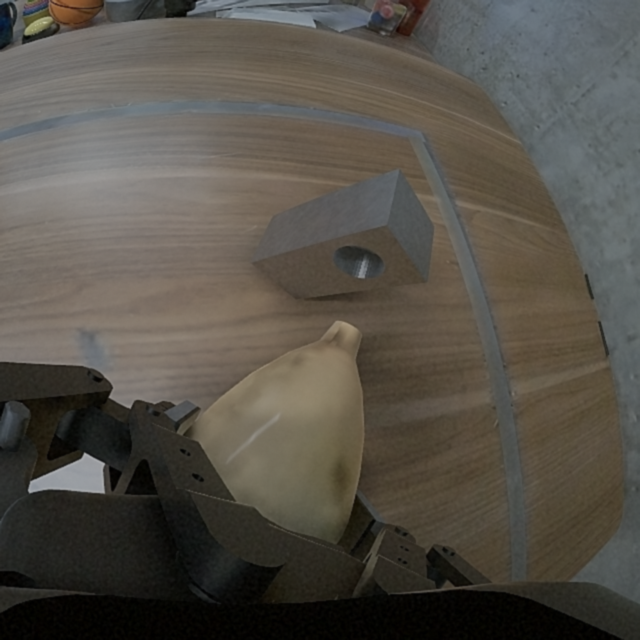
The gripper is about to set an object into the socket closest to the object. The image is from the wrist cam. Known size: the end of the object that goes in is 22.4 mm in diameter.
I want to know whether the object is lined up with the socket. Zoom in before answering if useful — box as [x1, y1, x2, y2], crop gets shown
[130, 180, 460, 510]
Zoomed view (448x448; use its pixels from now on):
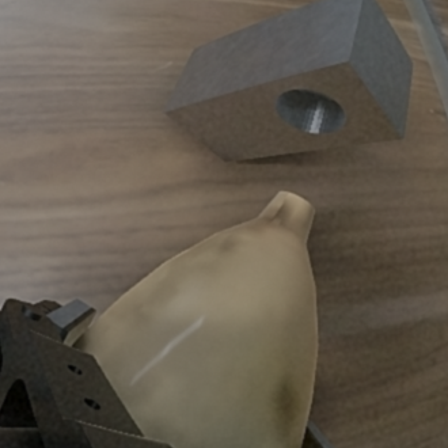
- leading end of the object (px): (298, 199)
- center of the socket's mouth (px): (310, 112)
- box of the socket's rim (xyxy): [275, 89, 345, 133]
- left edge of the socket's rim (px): (275, 103)
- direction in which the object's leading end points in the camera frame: [0.47, -0.83, 0.28]
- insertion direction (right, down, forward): [0.28, -0.88, 0.39]
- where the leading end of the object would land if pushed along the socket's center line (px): (320, 117)
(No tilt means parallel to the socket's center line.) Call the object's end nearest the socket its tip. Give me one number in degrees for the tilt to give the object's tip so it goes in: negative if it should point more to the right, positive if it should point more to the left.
+12°
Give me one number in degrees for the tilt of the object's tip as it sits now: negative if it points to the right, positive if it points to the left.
-12°
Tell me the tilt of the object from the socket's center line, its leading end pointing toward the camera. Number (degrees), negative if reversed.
5
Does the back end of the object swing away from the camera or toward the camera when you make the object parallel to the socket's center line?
toward
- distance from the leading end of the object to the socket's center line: 3.8 mm
